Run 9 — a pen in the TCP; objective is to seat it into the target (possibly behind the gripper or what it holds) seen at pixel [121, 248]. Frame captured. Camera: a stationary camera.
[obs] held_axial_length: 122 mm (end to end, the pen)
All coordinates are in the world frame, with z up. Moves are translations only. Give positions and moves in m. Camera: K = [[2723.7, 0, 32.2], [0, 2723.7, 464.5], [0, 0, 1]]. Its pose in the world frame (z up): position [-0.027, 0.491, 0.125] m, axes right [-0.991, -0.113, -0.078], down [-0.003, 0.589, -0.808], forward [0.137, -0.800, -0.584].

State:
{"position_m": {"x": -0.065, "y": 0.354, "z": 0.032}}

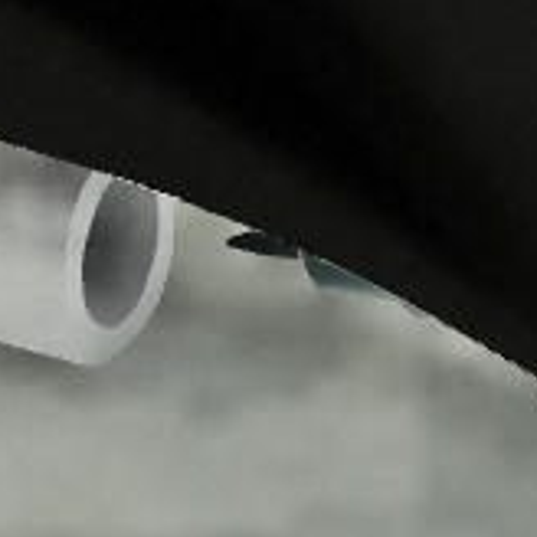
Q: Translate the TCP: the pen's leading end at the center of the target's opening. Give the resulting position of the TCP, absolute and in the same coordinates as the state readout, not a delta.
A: {"x": -0.057, "y": 0.350, "z": 0.029}
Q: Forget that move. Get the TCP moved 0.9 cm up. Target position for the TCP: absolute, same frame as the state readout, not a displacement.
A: {"x": -0.065, "y": 0.354, "z": 0.041}
